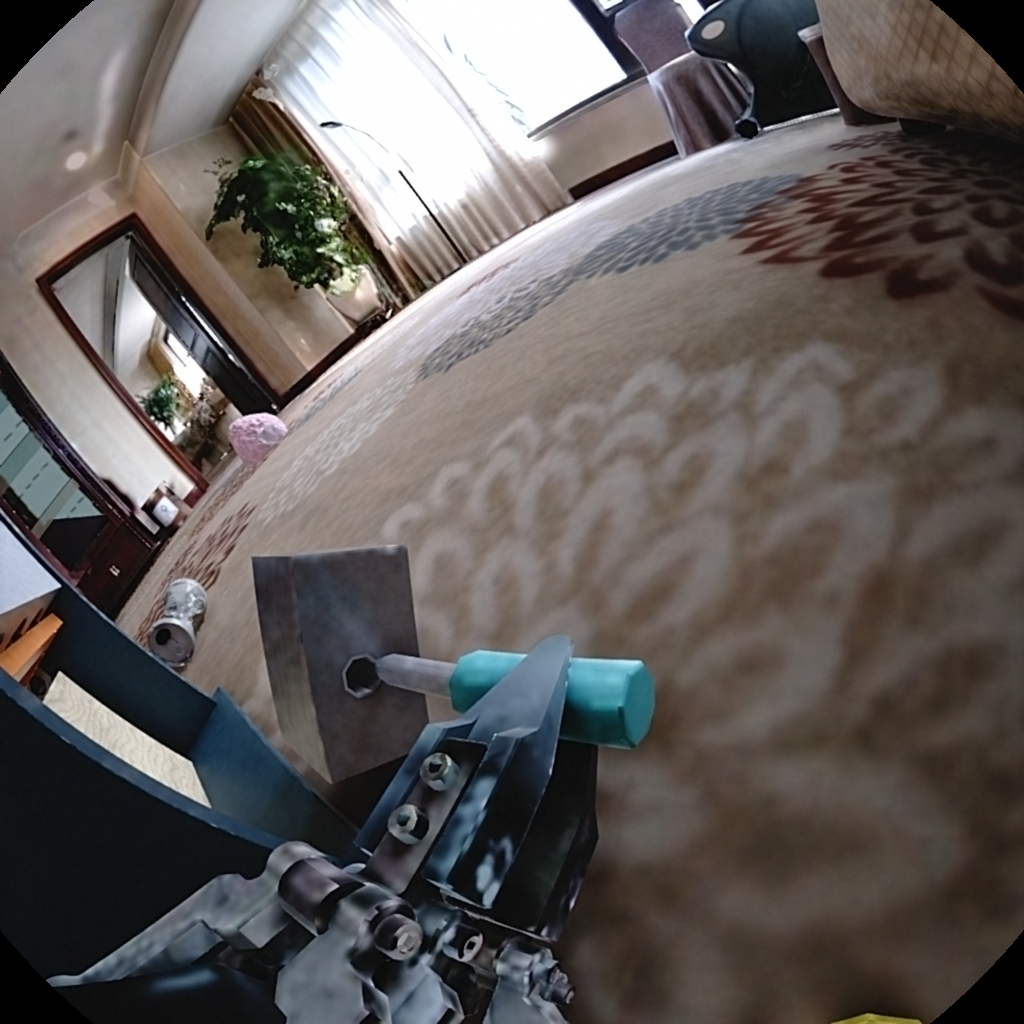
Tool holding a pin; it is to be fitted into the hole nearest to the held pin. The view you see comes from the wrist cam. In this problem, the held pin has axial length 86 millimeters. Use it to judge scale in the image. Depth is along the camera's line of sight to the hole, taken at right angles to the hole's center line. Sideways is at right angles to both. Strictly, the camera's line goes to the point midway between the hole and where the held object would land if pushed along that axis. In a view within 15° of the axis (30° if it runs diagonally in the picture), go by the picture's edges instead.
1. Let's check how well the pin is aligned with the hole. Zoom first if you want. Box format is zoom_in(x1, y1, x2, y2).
zoom_in(320, 610, 450, 740)
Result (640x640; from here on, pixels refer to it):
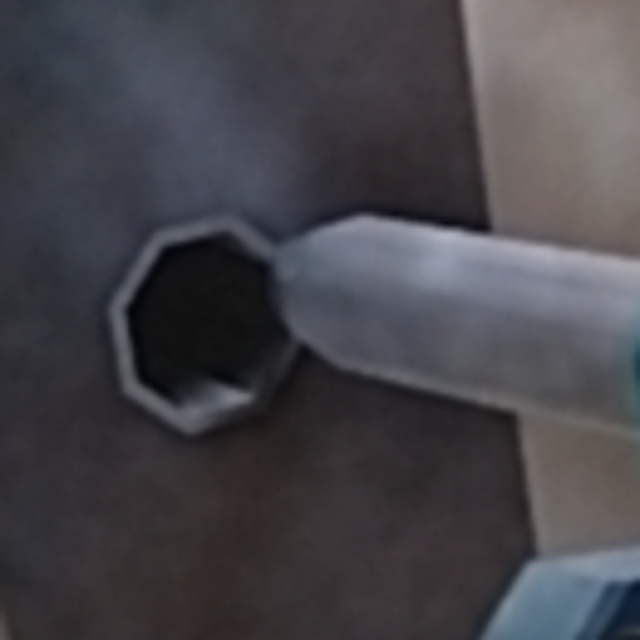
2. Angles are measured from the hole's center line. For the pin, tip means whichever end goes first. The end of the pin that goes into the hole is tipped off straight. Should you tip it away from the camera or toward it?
away
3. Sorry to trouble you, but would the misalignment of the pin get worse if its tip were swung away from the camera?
No
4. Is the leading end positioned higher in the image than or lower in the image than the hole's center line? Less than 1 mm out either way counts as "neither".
Higher
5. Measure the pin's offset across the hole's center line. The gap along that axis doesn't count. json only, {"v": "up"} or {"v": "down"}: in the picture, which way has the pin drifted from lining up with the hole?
{"v": "up"}
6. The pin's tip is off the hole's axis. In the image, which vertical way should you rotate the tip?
Up
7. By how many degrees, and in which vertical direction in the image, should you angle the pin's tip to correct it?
4° up
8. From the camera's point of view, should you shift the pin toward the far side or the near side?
The near side
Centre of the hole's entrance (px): (209,324)
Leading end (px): (295,279)
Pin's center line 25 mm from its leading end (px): (551,333)
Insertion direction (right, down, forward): [-0.74, 0.08, 0.67]
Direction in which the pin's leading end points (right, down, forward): [-0.79, 0.12, 0.61]
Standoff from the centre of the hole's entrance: 1.8 mm
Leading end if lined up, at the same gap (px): (223,329)
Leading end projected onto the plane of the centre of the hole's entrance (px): (281,274)
